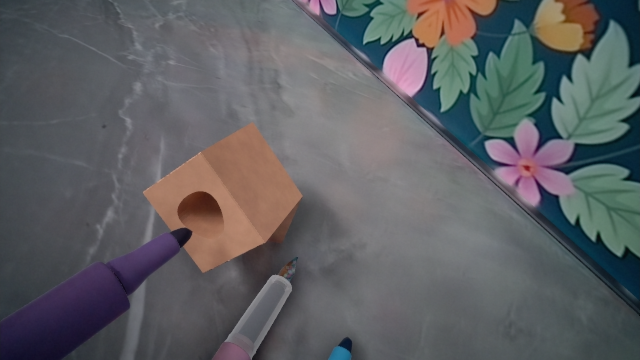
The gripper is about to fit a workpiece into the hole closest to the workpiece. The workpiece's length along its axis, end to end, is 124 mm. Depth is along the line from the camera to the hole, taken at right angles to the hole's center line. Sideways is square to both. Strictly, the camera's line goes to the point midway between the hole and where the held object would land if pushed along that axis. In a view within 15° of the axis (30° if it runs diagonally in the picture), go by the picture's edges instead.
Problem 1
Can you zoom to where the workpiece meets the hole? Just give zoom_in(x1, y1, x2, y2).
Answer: zoom_in(0, 70, 290, 360)
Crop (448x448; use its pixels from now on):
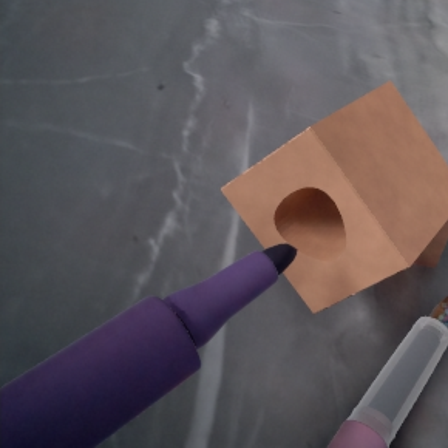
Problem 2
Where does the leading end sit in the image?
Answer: (296, 247)
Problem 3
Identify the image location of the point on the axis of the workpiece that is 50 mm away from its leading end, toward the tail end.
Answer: (22, 433)
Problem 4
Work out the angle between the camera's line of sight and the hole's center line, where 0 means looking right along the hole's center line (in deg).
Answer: 43 degrees
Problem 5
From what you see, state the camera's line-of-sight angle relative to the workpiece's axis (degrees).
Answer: 66 degrees
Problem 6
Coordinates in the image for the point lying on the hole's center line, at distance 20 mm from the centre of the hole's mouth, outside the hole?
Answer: (253, 272)
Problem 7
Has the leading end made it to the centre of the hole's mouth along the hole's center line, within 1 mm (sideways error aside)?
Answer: no
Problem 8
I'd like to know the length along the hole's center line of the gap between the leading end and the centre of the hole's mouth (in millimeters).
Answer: 11.3 mm
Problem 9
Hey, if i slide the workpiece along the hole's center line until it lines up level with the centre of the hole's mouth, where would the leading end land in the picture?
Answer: (326, 221)
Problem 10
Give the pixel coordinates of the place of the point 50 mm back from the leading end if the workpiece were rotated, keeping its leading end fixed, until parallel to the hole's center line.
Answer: (77, 434)
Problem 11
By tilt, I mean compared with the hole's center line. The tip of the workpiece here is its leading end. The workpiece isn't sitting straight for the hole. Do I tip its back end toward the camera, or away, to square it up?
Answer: Toward
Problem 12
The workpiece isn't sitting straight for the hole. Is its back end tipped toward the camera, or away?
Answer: Away
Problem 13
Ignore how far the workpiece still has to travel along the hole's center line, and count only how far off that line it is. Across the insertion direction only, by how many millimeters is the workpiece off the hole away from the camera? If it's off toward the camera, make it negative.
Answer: -3.8 mm
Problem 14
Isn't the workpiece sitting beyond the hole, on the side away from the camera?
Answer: No
